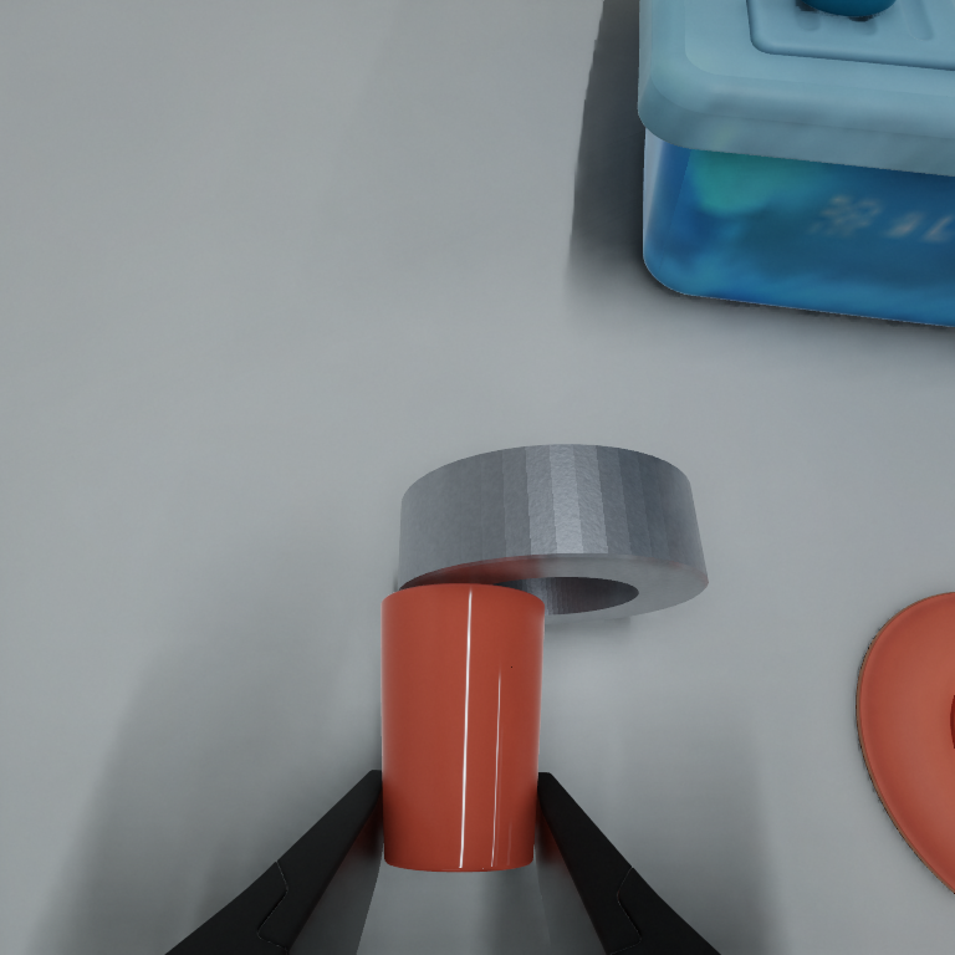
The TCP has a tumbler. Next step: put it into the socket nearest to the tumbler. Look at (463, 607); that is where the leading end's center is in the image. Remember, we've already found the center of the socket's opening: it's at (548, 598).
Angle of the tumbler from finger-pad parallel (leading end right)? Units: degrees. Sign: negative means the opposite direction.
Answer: -1

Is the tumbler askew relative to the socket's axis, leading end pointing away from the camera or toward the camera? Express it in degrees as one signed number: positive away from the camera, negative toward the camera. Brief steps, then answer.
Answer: Leading end at (463, 607)
50 mm back along its center line: (459, 843)
If it were straight, that would be at (464, 841)
The difference has a component of 3.0 px toward the camera
At about 0.93 px/mm, that's 3.0 / 0.93 = 3.2 mm
Its back end leans asin(3.2 / 50) = 4° that way, so its leading end points away from the camera
=> +4

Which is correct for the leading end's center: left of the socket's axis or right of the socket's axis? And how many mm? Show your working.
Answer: Leading end at (463, 607), socket at (548, 598)
Gap along the axis ≈ 2.7 mm
Pushed straight in, it lands at (462, 596)
Its miss has a component of 85.8 px left
Scale that way ≈ 3.9 px/mm
Offset = 85.8 / 3.9 = 22.0 mm
=> Left, 22.0 mm

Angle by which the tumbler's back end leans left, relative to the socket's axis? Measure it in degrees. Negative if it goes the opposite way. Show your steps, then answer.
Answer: Leading end at (463, 607)
50 mm back along its center line: (459, 843)
If it were straight, that would be at (464, 841)
The difference has a component of 3.7 px left
At about 4.71 px/mm, that's 3.7 / 4.71 = 0.8 mm
Its back end leans asin(0.8 / 50) = 1° that way, so its leading end points right
=> +1

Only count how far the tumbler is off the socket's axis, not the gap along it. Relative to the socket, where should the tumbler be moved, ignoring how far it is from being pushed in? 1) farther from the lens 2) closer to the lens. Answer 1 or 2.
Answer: 1

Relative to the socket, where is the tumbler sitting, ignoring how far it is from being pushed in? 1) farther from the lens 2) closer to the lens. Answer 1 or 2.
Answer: 2
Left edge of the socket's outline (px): (462, 601)
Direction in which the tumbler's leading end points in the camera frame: [0.00, -0.88, 0.47]
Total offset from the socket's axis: 22.7 mm
